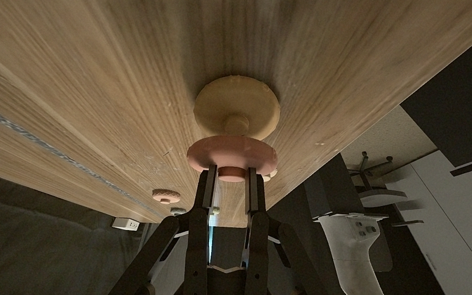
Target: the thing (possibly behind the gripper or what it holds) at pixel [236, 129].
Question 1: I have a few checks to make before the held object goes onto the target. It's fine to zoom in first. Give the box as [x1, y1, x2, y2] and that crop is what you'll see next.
[180, 90, 300, 210]
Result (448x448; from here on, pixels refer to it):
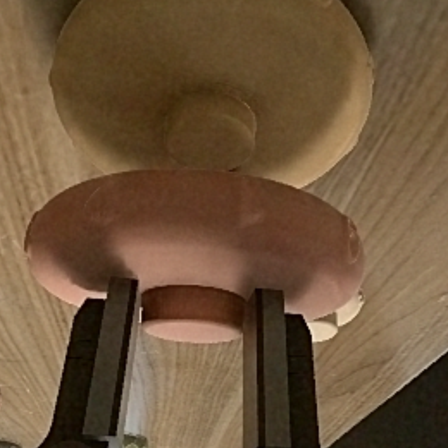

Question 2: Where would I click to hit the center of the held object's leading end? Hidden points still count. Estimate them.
[198, 235]

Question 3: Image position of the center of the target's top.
[209, 147]

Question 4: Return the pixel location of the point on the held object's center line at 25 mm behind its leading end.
[191, 327]

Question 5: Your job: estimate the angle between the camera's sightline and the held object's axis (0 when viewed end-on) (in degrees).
68°

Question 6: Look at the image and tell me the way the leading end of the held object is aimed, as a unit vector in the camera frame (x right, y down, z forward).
[0.05, -0.91, 0.41]

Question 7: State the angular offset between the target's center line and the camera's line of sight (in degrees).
48°

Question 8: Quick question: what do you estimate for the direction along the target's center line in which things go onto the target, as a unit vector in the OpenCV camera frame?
[0.03, -0.82, 0.57]

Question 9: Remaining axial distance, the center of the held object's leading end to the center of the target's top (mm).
25.1 mm

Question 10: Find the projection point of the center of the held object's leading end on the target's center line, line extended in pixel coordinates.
[206, 220]

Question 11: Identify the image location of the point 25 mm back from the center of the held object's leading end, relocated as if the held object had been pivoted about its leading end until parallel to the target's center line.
[193, 321]

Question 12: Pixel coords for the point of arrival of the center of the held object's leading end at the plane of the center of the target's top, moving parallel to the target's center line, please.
[201, 164]

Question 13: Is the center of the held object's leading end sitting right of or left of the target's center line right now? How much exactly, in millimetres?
left, 1.9 mm

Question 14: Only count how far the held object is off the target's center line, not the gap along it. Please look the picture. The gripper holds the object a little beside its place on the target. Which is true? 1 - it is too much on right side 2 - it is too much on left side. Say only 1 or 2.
2

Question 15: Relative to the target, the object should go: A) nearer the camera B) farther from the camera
A

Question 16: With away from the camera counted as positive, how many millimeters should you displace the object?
-7.7 mm

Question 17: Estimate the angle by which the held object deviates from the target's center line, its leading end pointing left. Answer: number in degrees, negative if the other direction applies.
-1

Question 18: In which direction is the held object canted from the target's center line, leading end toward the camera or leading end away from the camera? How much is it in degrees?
toward, 11°

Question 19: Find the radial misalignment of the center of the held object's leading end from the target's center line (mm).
7.9 mm
